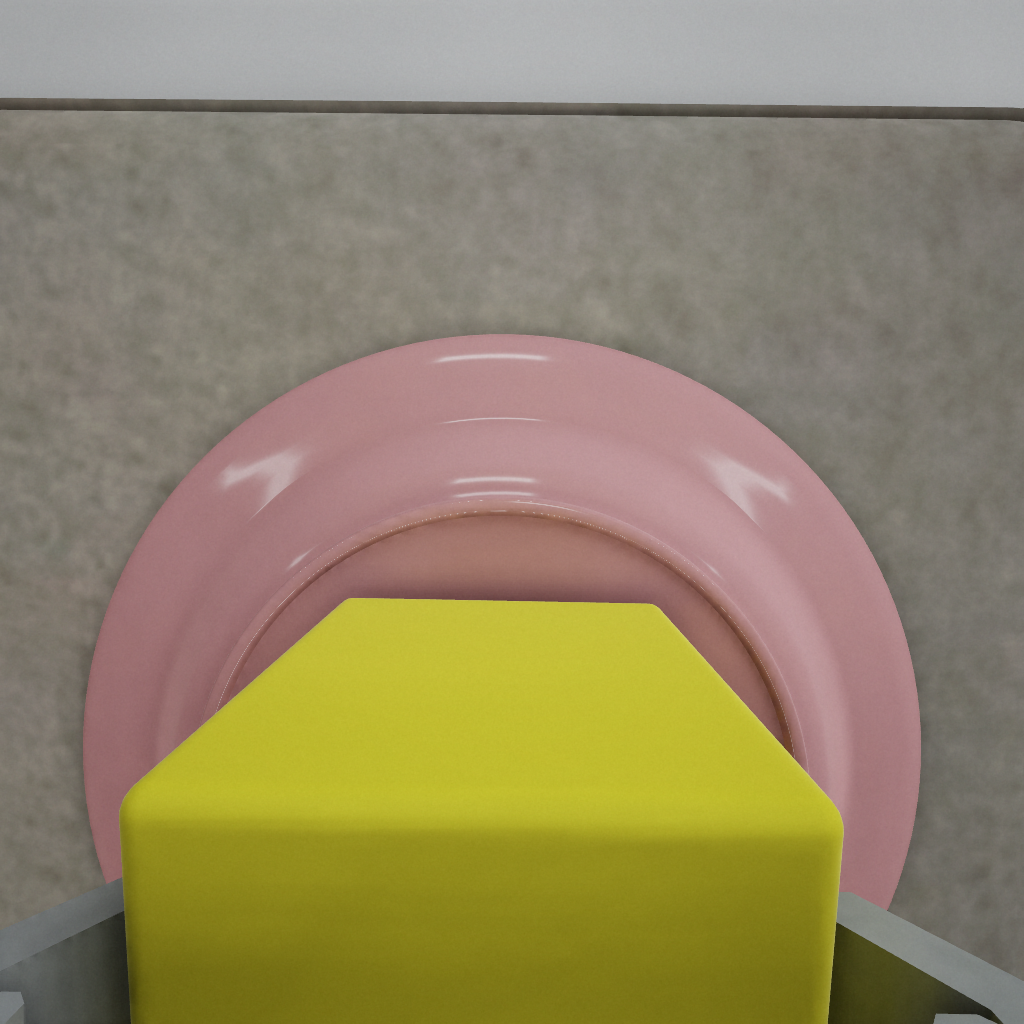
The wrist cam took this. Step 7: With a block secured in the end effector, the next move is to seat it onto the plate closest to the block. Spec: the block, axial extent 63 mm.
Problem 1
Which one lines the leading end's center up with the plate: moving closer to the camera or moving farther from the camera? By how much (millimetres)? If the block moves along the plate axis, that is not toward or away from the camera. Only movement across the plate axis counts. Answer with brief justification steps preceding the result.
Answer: Leading end at [498, 751], plate at [500, 805]
Gap along the axis ≈ 4.9 mm
Pushed straight on, it lands at [499, 740]
Its miss has a component of 64.2 px closer to the camera
Scale that way ≈ 4.92 px/mm
Offset = 64.2 / 4.92 = 13.0 mm
=> Farther, 13.0 mm
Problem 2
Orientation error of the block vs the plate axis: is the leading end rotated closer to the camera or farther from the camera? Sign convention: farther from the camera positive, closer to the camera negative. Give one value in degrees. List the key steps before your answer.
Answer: If it were straight, the block would be seen about 24° from end-on
It's seen about 29° from end-on
Its rear end leans 29 - 24 = 5° farther from the camera, so its leading end points closer to the camera
=> -5
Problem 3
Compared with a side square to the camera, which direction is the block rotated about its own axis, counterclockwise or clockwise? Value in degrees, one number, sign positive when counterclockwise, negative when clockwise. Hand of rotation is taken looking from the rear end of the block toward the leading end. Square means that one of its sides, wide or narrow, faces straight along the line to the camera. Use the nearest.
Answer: +2
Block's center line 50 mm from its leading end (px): [483, 996]
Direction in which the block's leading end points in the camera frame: [0.01, -0.11, 0.99]
